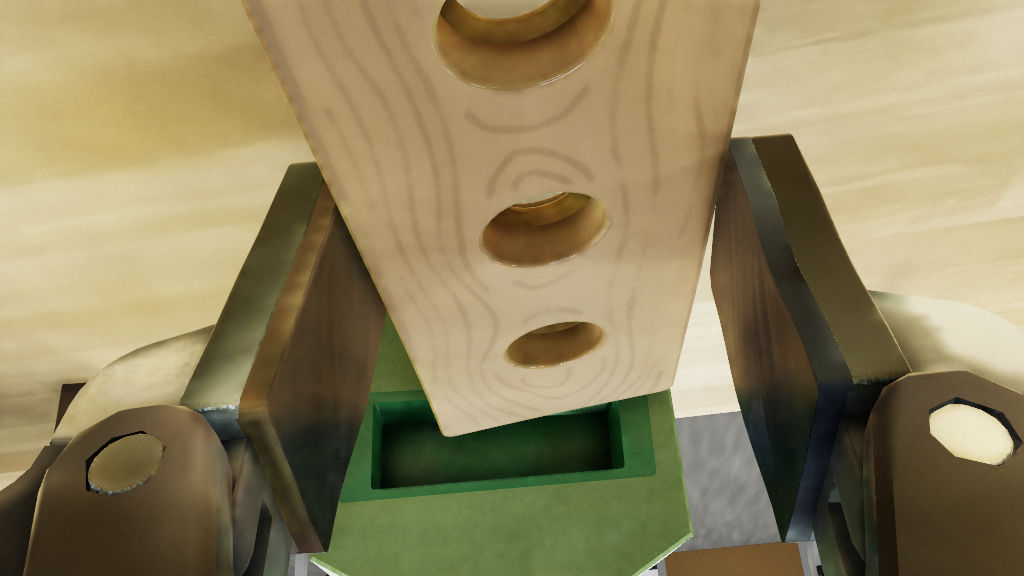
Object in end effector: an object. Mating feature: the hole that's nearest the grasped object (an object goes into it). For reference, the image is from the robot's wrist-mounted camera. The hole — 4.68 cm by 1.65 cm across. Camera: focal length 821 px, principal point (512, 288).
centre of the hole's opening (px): (497, 438)
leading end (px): (554, 391)
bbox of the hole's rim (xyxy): [371, 389, 627, 489]
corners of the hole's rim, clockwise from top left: (372, 402), (616, 389), (627, 474), (371, 489)
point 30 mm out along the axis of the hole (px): (500, 383)
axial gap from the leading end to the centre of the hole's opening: 11 mm
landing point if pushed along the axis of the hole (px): (550, 410)
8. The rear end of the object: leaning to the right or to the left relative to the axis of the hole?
left
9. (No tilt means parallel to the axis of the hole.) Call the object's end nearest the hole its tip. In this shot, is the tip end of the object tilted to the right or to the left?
It's tilted to the right.
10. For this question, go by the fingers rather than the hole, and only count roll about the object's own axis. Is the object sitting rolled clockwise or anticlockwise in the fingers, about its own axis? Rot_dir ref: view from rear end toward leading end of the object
anticlockwise
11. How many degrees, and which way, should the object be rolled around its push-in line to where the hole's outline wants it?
6° clockwise.
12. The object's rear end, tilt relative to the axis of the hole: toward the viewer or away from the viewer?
away
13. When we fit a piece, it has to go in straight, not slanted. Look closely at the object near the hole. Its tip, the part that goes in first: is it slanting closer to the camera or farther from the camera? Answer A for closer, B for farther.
A
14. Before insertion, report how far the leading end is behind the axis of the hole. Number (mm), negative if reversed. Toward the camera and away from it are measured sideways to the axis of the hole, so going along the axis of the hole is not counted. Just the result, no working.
7
